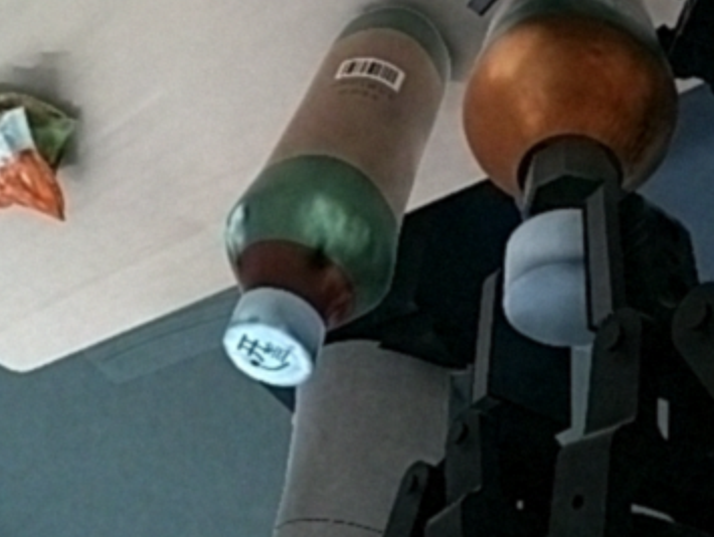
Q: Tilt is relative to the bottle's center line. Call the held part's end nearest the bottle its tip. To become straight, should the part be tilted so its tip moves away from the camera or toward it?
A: It should be tilted so its tip moves away from the camera.
